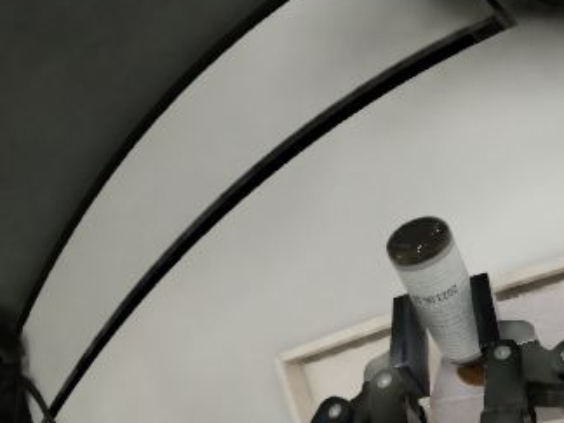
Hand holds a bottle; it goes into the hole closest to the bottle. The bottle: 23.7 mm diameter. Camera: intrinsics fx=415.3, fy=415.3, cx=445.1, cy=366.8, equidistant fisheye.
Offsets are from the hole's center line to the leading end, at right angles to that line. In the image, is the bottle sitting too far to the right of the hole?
No
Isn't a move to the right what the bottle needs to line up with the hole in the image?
Yes
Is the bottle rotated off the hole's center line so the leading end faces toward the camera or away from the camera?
Away
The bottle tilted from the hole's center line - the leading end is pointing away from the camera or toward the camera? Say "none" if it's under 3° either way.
Away
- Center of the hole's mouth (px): (489, 360)
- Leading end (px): (470, 354)
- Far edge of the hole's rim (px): (482, 343)
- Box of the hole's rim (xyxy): [460, 340, 520, 383]
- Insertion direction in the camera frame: [0.36, 0.72, 0.59]
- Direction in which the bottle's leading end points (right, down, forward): [0.32, 0.57, 0.75]
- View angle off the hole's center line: 52°
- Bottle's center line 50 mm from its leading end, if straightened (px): (428, 259)
